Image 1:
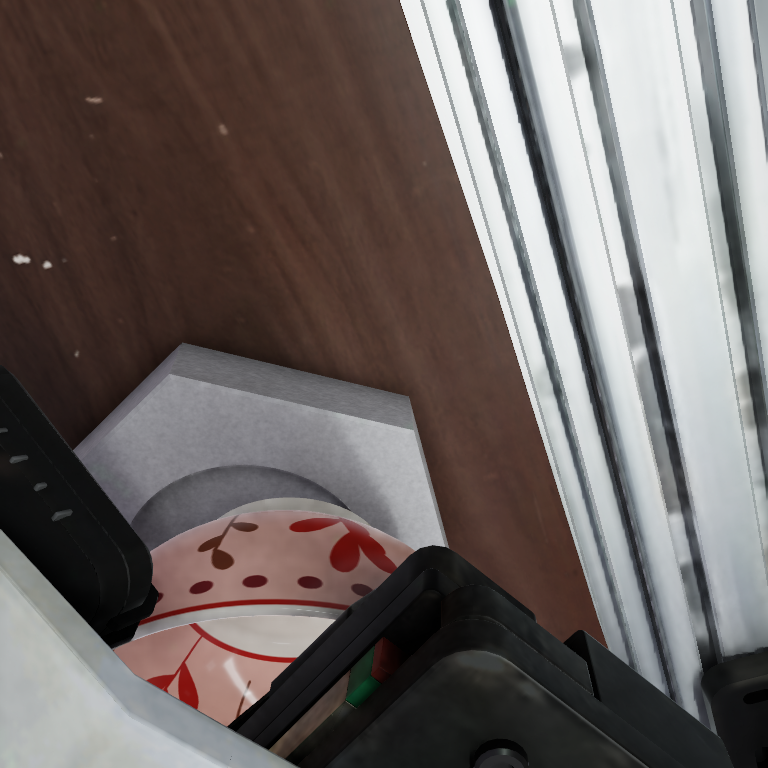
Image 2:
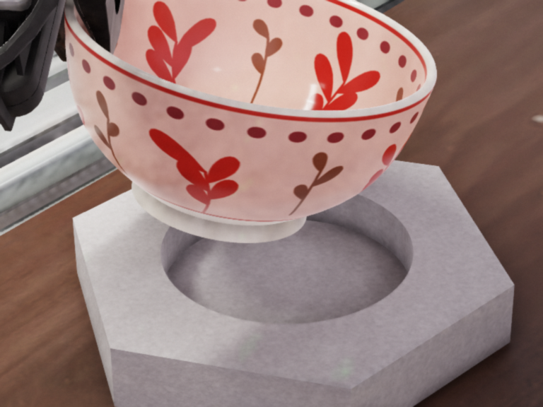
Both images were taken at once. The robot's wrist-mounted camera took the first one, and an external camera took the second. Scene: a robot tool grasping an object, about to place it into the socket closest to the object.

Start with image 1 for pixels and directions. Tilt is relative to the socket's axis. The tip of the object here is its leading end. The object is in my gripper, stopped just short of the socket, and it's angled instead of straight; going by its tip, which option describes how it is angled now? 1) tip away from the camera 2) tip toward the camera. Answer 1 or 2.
2
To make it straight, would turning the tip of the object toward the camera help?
No
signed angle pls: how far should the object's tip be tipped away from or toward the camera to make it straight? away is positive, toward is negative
+13°
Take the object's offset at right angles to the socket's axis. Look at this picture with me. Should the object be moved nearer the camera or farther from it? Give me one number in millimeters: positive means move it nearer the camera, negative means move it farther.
-17 mm
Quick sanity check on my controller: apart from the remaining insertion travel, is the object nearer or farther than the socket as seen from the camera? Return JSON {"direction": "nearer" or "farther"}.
{"direction": "nearer"}
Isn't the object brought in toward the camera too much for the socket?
Yes
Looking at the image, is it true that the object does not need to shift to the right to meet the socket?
Yes
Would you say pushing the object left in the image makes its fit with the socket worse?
No
